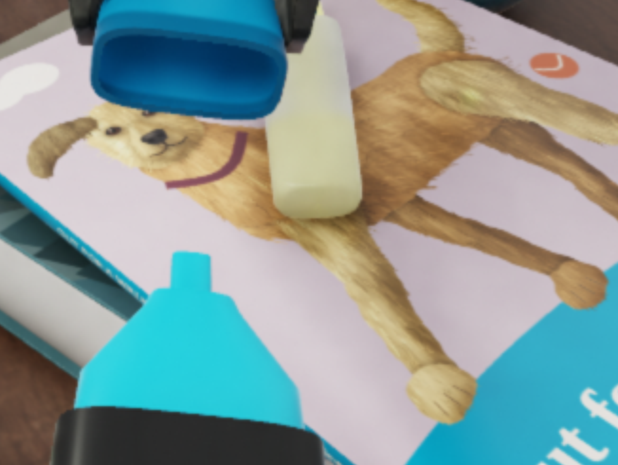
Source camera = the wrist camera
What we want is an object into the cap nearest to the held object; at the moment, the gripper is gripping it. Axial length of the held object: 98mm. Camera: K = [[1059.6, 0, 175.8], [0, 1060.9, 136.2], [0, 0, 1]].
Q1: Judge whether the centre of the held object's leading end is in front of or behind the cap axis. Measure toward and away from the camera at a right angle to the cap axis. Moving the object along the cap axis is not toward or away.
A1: Behind
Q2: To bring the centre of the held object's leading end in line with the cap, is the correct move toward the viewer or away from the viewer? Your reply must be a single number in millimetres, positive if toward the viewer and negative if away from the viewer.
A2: 5.8
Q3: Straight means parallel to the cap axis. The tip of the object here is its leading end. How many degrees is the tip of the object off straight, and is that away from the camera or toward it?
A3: 8°, toward the camera
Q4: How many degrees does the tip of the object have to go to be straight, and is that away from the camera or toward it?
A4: 8°, away from the camera
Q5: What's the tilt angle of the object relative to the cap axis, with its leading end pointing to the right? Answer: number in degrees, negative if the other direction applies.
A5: 1
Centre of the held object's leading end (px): (191, 252)
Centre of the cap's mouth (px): (188, 75)
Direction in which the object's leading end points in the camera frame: [0.03, -0.70, 0.71]
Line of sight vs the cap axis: 33°
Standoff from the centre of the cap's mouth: 29.4 mm
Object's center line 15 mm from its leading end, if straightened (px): (192, 348)
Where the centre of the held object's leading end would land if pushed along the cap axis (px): (190, 109)
